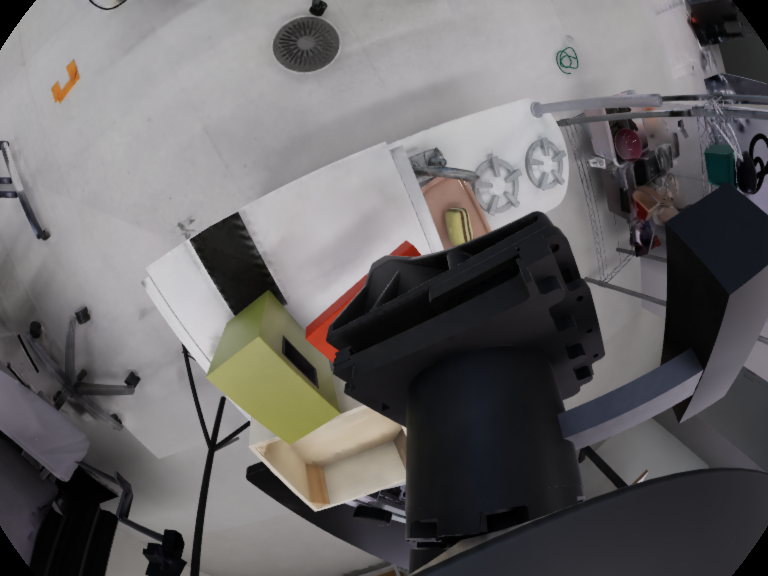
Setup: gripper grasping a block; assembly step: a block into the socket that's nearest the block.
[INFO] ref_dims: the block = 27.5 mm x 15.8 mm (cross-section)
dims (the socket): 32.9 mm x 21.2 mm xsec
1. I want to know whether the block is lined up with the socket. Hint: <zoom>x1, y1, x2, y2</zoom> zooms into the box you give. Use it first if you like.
<zoom>240, 320, 340, 420</zoom>
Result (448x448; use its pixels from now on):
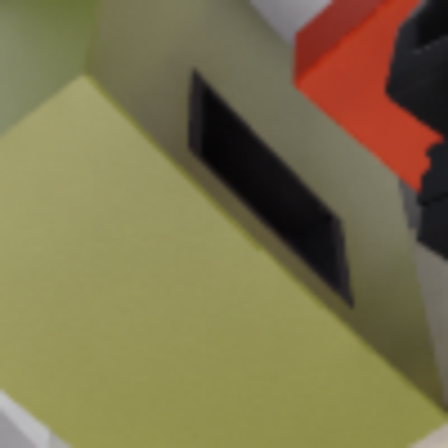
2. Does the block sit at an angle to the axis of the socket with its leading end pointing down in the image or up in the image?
down
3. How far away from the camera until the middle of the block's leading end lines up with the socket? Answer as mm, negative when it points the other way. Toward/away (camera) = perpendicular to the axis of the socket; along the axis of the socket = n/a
3.4
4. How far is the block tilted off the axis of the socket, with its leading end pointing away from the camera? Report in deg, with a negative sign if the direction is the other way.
5
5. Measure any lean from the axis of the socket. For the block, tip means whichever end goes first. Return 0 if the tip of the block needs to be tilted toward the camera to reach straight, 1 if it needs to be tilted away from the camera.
0
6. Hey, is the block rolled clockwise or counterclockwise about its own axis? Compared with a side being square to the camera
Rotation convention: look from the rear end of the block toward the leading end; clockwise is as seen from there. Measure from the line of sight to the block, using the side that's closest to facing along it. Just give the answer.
counterclockwise
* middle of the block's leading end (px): [355, 115]
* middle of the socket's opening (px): [270, 188]
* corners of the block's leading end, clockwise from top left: [291, 34], [414, 142], [421, 197], [290, 85]
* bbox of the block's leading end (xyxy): [290, 34, 421, 197]
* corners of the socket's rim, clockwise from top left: [203, 84], [331, 215], [341, 291], [201, 155]
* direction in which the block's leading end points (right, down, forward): [-0.76, 0.65, 0.07]
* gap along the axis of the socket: 19.3 mm
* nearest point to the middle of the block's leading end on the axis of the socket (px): [366, 121]
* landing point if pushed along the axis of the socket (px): [259, 183]
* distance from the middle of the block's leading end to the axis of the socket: 3.7 mm
